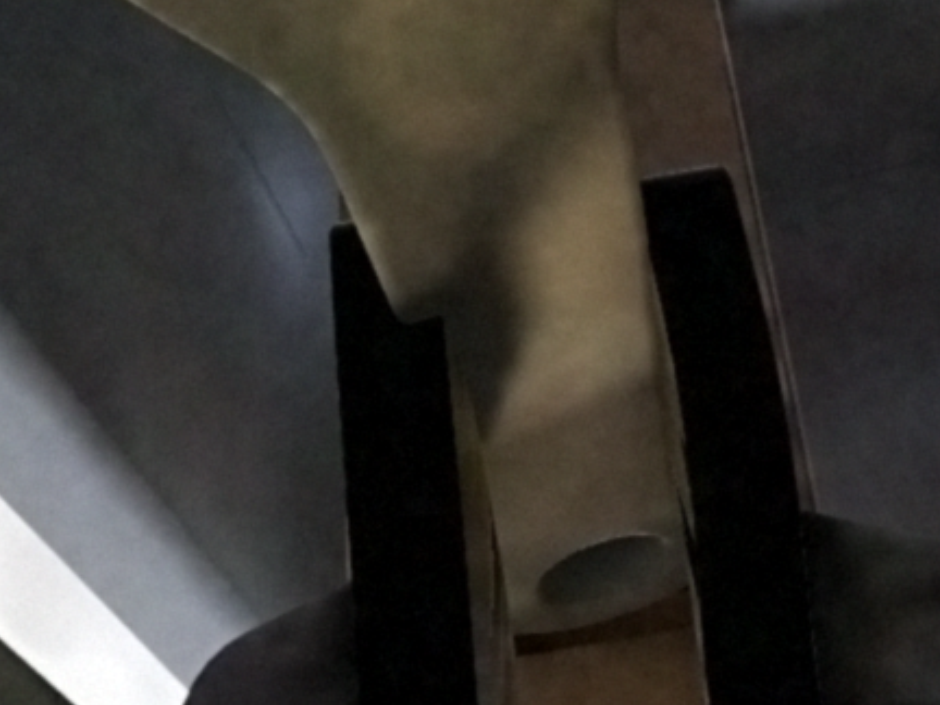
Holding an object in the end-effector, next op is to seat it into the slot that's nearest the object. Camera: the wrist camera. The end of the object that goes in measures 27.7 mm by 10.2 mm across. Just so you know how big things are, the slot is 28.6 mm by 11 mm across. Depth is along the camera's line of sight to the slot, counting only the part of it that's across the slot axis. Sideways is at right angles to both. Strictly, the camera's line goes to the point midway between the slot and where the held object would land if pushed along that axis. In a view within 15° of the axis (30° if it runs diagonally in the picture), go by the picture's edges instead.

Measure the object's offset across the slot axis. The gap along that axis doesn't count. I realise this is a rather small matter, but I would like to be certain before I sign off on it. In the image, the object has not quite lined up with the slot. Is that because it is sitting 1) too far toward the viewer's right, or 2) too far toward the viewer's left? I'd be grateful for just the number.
1

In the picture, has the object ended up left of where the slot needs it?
No

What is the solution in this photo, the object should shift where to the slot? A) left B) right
A

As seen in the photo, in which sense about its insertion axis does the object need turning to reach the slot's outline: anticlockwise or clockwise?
clockwise

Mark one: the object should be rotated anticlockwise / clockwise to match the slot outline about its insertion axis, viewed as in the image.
clockwise

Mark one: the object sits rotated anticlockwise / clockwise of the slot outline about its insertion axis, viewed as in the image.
anticlockwise

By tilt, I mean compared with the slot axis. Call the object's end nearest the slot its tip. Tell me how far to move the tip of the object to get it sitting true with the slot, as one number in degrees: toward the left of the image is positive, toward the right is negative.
-3.2°

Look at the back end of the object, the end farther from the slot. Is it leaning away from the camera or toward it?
Toward it

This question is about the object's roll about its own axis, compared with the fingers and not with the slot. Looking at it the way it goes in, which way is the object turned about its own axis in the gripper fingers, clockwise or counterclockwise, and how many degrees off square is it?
9.9° counterclockwise

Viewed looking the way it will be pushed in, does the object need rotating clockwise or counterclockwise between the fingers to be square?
clockwise
